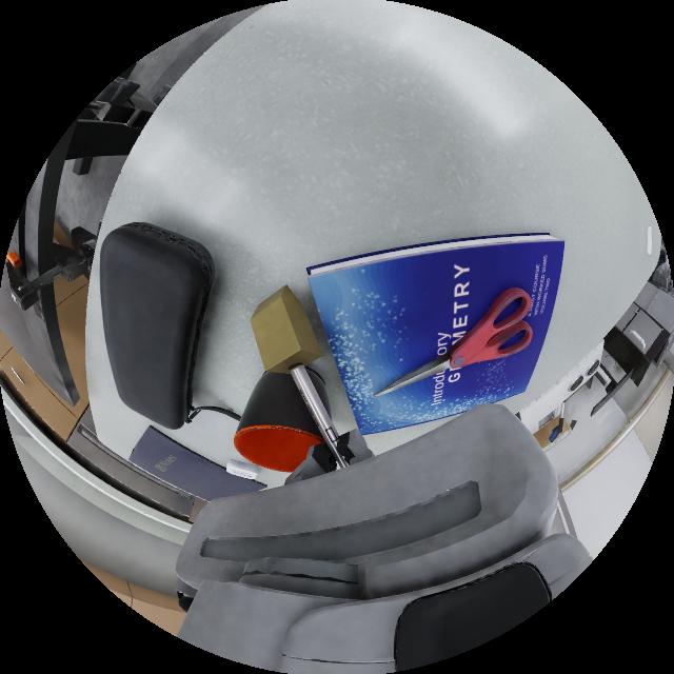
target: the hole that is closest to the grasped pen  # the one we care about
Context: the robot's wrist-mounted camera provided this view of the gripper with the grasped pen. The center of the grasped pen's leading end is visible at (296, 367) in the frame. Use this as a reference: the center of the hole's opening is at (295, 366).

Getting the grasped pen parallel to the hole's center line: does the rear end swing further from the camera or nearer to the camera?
nearer

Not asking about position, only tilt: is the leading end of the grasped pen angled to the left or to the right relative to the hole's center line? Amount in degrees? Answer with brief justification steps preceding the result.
Leading end at (296, 367)
50 mm back along its center line: (327, 429)
If it were straight, that would be at (322, 432)
The difference has a component of 5.8 px to the right
At about 1.43 px/mm, that's 5.8 / 1.43 = 4.1 mm
Its rear end leans asin(4.1 / 50) = 5° that way, so its leading end points to the left
Answer: left, 5 deg
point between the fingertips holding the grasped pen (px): (338, 443)
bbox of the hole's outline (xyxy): [287, 362, 302, 369]
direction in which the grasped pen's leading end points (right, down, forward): [-0.45, -0.87, 0.18]
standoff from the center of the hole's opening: 2.8 mm
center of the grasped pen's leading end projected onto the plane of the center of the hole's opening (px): (295, 364)
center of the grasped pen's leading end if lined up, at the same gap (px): (296, 369)
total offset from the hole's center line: 4.8 mm
